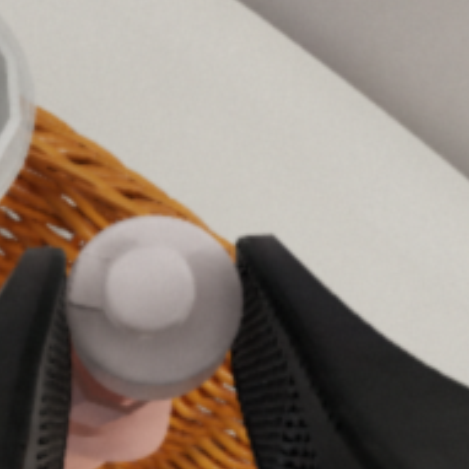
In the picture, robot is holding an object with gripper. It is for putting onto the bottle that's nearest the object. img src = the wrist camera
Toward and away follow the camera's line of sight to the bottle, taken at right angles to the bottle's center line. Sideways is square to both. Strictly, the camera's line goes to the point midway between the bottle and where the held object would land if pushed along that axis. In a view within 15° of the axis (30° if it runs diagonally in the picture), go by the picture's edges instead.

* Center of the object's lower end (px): (151, 323)
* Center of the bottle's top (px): (119, 356)
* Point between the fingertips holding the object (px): (149, 289)
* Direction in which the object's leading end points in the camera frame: [0.01, 0.42, 0.91]
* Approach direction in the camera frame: [-0.44, 0.41, 0.80]
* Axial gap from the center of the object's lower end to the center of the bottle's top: 11 mm
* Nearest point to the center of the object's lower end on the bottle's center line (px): (150, 339)
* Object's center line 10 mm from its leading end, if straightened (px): (183, 304)
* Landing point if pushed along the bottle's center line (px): (120, 342)
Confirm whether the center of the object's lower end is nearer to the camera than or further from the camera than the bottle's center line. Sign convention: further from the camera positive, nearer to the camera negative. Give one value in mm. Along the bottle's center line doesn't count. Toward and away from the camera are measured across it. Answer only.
2
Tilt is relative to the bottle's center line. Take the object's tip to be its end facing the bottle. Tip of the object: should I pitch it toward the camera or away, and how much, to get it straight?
Toward, 24°
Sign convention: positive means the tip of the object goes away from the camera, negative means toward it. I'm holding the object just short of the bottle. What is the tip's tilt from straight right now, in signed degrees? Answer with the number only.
24
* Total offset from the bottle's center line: 3 mm
